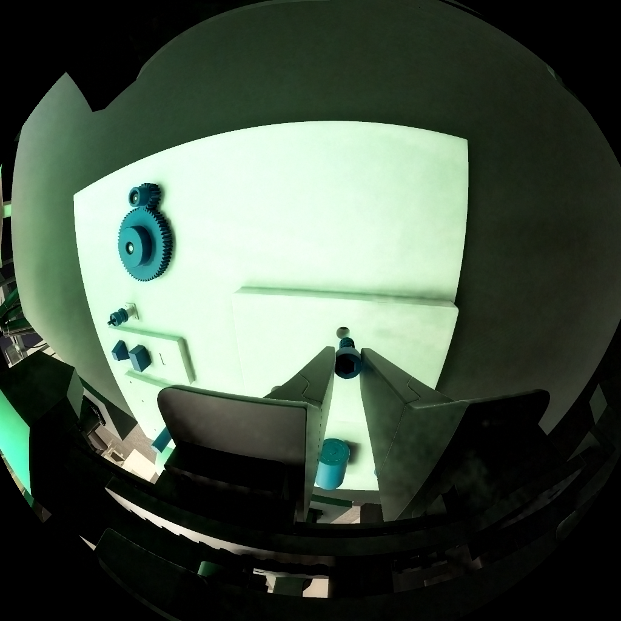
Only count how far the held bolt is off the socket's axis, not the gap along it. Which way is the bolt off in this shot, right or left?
It's off to the right.
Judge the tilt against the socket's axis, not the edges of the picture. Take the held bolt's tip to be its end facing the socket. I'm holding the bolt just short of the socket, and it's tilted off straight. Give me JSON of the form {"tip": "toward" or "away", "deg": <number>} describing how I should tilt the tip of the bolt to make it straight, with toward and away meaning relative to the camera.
{"tip": "toward", "deg": 9}
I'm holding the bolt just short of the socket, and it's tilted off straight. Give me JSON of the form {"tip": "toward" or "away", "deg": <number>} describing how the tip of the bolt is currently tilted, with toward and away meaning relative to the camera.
{"tip": "away", "deg": 9}
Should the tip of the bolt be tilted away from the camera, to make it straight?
No
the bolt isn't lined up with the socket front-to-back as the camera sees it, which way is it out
forward, toward the camera
